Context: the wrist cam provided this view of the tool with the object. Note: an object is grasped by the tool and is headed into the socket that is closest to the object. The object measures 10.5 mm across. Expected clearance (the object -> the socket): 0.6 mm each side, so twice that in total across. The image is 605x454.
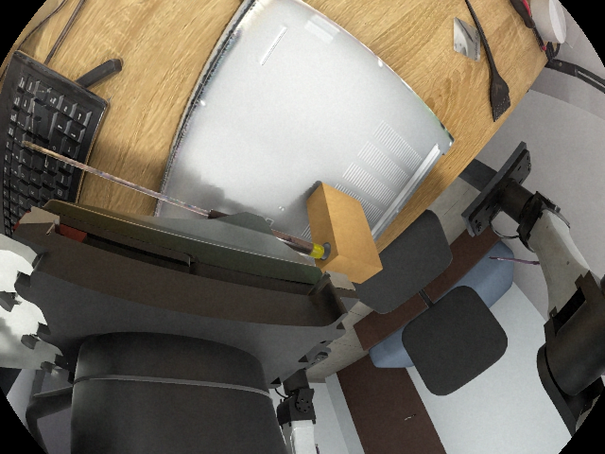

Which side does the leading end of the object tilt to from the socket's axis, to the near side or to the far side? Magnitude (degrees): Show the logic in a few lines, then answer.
If it were straight, the object would be seen about 56° from end-on
It's seen about 55° from end-on
Its back end leans 56 - 55 = 1° to the near side, so its leading end points to the far side
Final answer: Far side, 1 deg
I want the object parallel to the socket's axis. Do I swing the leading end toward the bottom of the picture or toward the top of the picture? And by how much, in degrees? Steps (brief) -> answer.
Leading end at [321, 252]
50 mm back along its center line: [261, 232]
If it were straight, that would be at [260, 233]
The difference has a component of 1.0 px toward the top of the picture
At about 1.52 px/mm, that's 1.0 / 1.52 = 0.7 mm
Its back end leans asin(0.7 / 50) = 1° that way, so its leading end points toward the bottom of the picture
Final answer: Up, 1 deg
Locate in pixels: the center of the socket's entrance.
[325, 251]
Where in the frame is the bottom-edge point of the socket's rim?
[322, 258]
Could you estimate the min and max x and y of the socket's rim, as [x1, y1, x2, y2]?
[320, 243, 329, 258]
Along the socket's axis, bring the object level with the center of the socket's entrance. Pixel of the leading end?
[322, 252]
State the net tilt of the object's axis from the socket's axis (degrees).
1 deg
